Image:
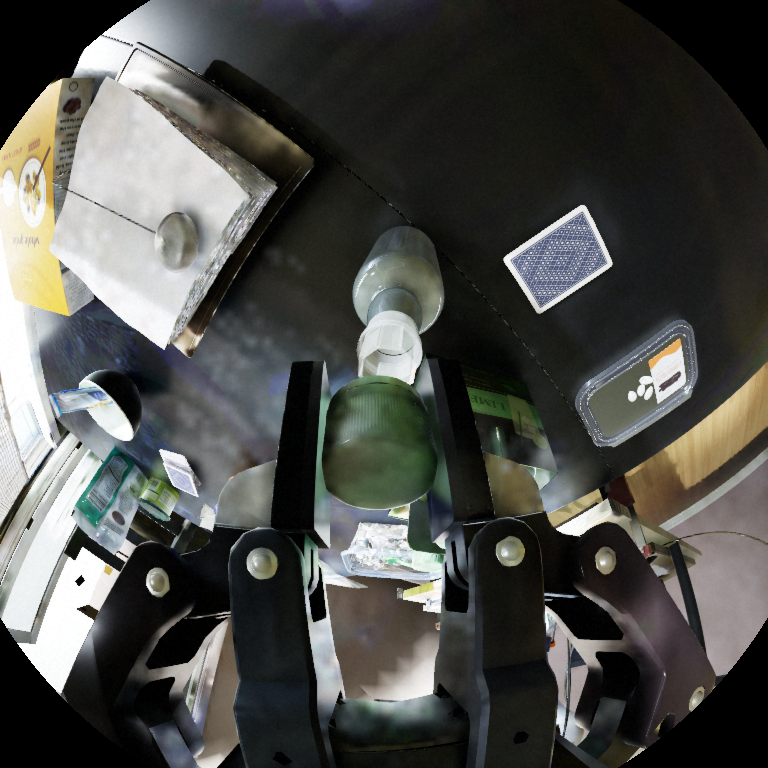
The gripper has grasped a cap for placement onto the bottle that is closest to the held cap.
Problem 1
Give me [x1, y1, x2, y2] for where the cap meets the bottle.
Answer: [240, 220, 540, 520]
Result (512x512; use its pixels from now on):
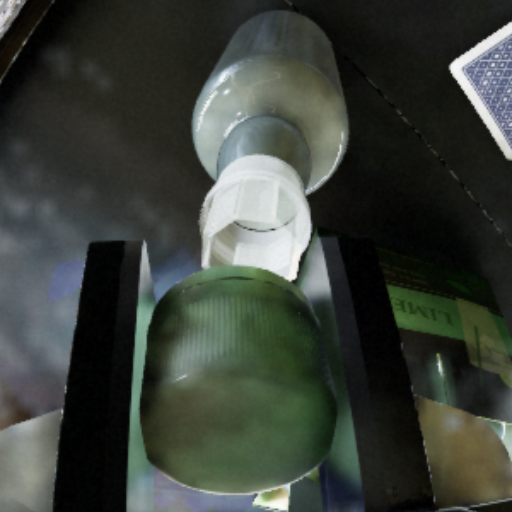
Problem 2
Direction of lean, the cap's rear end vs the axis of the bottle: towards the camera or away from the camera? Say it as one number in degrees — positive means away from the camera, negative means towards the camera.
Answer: -6
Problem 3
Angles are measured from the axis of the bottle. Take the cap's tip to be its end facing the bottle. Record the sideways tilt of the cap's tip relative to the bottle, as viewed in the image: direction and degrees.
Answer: Left, 8°
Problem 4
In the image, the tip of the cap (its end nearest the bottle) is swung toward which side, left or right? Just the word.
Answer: left
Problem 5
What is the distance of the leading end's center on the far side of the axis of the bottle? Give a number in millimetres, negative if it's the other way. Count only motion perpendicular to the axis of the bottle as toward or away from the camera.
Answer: -6.4
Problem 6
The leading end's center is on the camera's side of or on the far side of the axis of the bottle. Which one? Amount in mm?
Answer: camera's side, 6.4 mm
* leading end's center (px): (233, 336)
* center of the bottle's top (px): (250, 256)
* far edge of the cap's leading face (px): (225, 395)
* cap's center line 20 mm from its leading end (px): (238, 441)
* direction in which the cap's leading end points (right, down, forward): [-0.05, -0.55, 0.84]
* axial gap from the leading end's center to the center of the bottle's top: 29.4 mm
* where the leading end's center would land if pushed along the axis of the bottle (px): (251, 228)
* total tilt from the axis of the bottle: 10°
